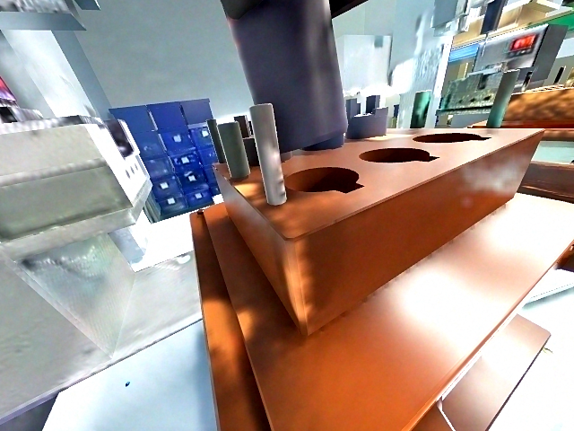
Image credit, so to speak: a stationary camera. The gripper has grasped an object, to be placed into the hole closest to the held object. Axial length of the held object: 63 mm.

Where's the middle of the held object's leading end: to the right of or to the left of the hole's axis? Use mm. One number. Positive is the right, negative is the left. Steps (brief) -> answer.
Leading end at (308, 142), hole at (323, 178)
Gap along the axis ≈ 13.2 mm
Pushed straight in, it lands at (310, 177)
Its miss has a component of 12.3 px to the left
Scale that way ≈ 2.57 px/mm
Offset = 12.3 / 2.57 = 4.8 mm
Answer: -4.8
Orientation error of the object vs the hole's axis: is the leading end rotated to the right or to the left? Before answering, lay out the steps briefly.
Leading end at (308, 142)
30 mm back along its center line: (284, 43)
If it were straight, that would be at (299, 35)
The difference has a component of 16.5 px to the left
At about 3.35 px/mm, that's 16.5 / 3.35 = 4.9 mm
Its top leans asin(4.9 / 30) = 9° that way, so its leading end points to the right
Answer: Right
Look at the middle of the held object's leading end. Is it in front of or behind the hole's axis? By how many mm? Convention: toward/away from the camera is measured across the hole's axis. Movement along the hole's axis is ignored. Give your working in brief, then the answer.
Leading end at (308, 142), hole at (323, 178)
Gap along the axis ≈ 13.2 mm
Pushed straight in, it lands at (310, 177)
Its miss has a component of 2.5 px away from the viewer
Scale that way ≈ 0.82 px/mm
Offset = 2.5 / 0.82 = 3.0 mm
Answer: Behind, 3.0 mm
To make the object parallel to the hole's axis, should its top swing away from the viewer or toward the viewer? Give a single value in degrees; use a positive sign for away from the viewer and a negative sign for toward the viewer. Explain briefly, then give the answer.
If it were straight, the object would be seen about 82° from end-on
It's seen about 86° from end-on
Its top leans 86 - 82 = 4° away from the viewer, so its leading end points toward the viewer
Answer: -4
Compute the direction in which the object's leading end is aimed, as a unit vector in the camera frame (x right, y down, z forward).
[0.29, 0.88, 0.38]
